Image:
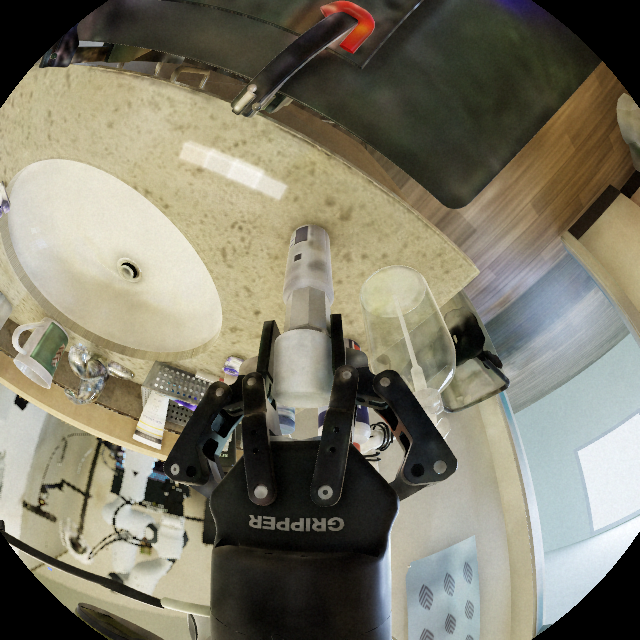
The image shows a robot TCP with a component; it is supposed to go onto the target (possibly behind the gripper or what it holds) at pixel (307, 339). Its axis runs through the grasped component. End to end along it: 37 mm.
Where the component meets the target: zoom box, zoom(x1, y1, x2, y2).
zoom(240, 300, 350, 410)
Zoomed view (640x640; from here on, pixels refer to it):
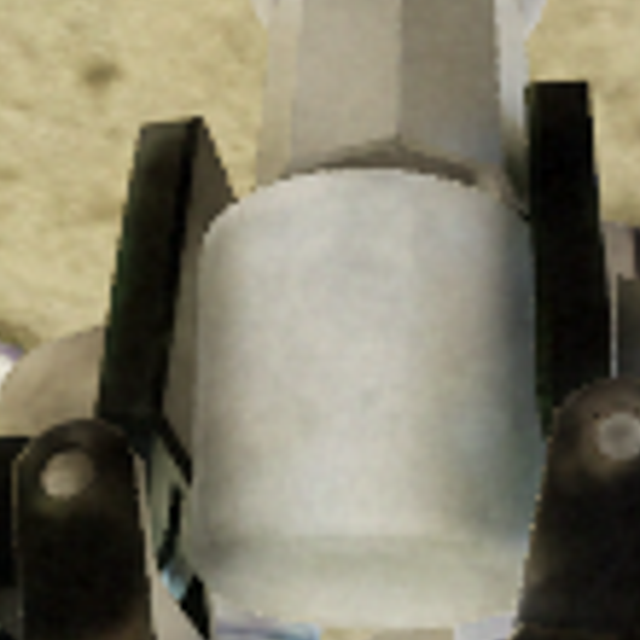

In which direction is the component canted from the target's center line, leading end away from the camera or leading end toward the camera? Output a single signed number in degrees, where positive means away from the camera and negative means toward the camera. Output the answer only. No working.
-7.5

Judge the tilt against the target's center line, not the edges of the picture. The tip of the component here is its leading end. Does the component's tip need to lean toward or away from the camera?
It needs to lean away from the camera.

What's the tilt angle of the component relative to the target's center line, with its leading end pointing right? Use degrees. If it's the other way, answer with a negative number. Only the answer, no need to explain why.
-0.7
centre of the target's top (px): (393, 230)
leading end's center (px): (372, 250)
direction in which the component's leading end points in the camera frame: [-0.02, -0.82, 0.57]
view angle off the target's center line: 51.8°
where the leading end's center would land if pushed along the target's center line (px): (373, 228)
